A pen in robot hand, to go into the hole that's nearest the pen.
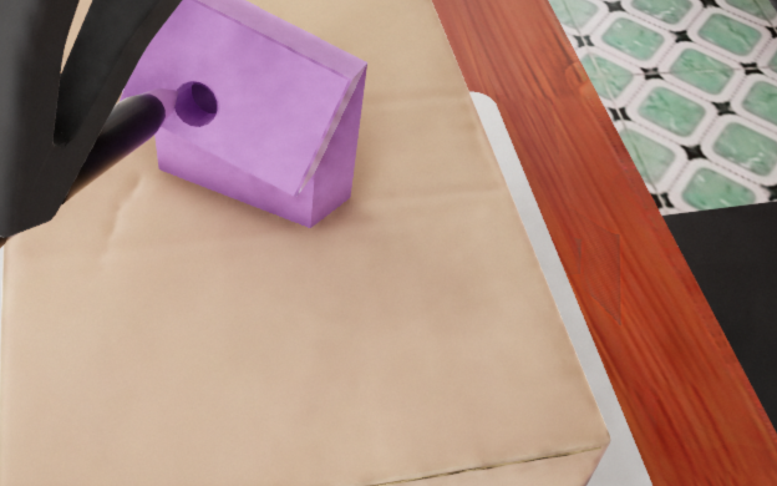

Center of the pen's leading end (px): (178, 90)
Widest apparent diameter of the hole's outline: 48 px
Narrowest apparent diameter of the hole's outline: 42 px
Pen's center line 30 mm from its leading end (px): (114, 134)
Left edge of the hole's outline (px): (173, 102)
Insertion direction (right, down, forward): [0.23, -0.34, 0.91]

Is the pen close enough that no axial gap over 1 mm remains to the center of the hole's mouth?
Yes
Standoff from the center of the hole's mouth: 0.2 mm
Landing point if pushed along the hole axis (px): (178, 90)
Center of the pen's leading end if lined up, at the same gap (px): (194, 104)

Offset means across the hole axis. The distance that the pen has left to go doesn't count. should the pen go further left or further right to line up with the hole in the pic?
further right

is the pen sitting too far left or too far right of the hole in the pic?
too far left

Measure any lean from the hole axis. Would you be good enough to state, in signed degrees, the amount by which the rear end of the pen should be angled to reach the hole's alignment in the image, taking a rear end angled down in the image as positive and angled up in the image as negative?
-3°

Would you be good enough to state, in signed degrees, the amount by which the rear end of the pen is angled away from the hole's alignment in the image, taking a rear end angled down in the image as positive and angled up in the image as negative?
+3°

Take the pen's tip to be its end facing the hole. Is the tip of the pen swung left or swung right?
It's swung right.

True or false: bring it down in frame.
True

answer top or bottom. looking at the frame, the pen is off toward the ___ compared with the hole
top
